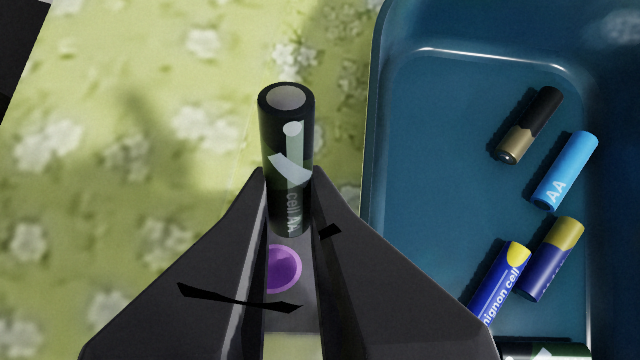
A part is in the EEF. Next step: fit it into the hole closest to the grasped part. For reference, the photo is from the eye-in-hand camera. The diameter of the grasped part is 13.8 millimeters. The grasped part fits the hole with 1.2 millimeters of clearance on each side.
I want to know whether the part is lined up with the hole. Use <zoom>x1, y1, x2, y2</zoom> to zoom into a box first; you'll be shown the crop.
<zoom>190, 90, 460, 360</zoom>
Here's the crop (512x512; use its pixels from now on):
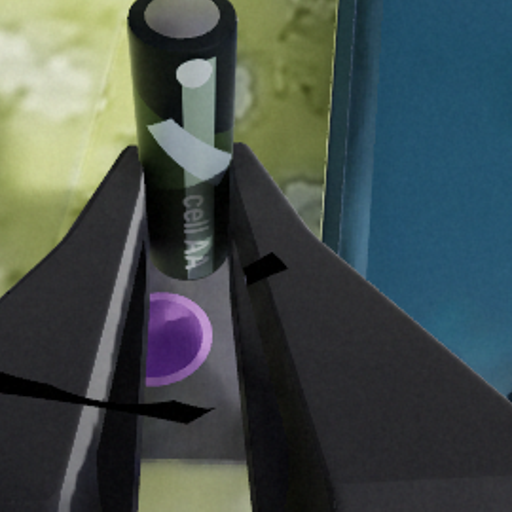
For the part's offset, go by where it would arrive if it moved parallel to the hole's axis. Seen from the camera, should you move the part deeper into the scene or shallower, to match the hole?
Shallower
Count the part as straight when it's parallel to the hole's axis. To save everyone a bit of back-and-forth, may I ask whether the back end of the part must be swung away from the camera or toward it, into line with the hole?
Away
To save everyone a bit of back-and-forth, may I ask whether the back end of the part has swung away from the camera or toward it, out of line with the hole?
Toward
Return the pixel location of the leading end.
[188, 253]
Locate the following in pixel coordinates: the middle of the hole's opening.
[157, 337]
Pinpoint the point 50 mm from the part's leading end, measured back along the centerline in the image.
[182, 16]
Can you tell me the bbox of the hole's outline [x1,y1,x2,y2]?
[111, 299, 203, 377]
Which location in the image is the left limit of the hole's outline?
[111, 342]
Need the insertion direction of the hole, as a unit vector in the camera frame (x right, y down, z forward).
[0.00, 0.71, 0.70]
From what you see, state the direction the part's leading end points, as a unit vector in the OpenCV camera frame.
[-0.04, 0.66, 0.75]
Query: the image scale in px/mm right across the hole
5.6
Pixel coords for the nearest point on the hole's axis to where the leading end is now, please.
[150, 282]
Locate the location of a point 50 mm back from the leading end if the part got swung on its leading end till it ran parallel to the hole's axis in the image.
[169, 1]
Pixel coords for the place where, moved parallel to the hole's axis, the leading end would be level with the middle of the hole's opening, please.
[192, 308]
